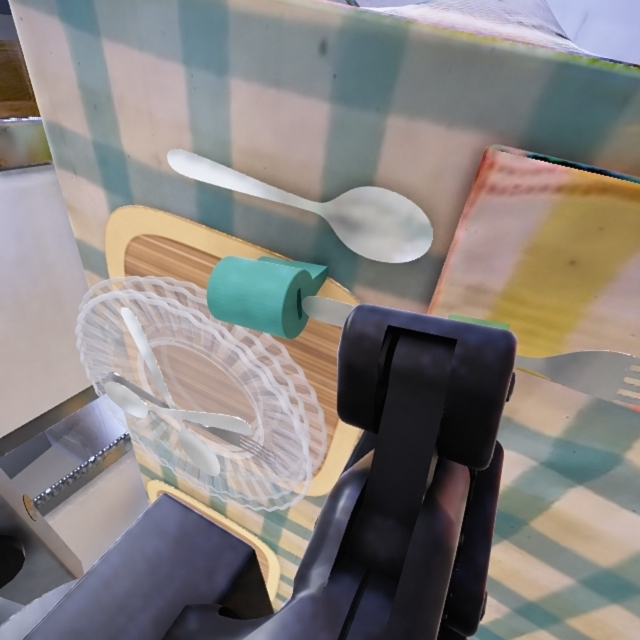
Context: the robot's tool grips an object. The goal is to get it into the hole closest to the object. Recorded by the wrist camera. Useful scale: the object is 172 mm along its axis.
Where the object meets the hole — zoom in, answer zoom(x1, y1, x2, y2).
zoom(270, 260, 370, 360)
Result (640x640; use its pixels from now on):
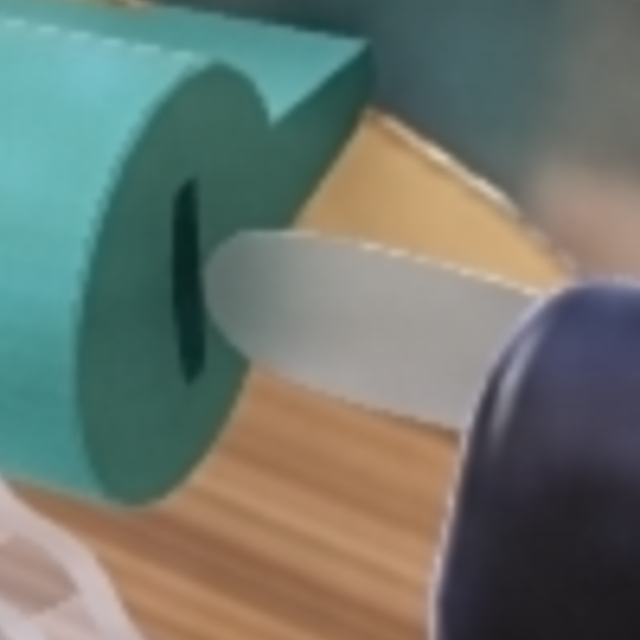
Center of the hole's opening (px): [186, 287]
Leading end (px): [206, 289]
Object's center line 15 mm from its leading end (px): [365, 326]
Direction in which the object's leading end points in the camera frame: [-0.87, -0.21, 0.44]
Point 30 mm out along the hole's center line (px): [520, 365]
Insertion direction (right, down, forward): [-0.91, -0.22, 0.35]
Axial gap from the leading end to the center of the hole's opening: 3.0 mm
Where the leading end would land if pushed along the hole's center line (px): [173, 282]

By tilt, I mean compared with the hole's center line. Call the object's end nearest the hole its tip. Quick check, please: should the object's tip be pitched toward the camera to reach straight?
Yes

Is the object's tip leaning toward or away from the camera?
It's leaning away from the camera.

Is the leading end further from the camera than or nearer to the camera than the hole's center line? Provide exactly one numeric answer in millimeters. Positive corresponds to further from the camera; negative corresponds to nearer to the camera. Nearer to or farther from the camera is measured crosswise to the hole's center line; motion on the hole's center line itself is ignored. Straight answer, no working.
-2.9

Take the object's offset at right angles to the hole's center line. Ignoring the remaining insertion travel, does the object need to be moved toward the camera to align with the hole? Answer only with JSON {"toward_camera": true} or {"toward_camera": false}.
{"toward_camera": false}
